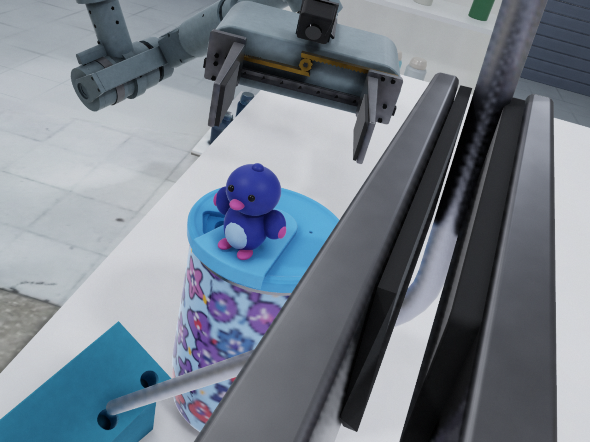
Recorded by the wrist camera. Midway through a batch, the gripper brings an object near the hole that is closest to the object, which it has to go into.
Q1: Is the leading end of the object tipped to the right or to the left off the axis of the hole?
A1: left

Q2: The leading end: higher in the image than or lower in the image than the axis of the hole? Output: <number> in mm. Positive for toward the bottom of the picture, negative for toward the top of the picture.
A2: -1

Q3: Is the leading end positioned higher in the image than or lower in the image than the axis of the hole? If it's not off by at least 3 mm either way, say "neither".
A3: neither

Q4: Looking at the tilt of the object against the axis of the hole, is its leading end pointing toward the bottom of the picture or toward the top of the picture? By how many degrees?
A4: down, 3°
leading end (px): (113, 407)
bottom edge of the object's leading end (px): (112, 415)
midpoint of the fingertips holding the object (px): (468, 160)
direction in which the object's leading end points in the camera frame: [-0.63, 0.40, 0.67]

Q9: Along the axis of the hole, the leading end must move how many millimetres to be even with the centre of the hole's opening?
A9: Unclear when looking along the axis: about 12 to 41 mm. A side view would settle it.
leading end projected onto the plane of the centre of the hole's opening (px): (103, 415)
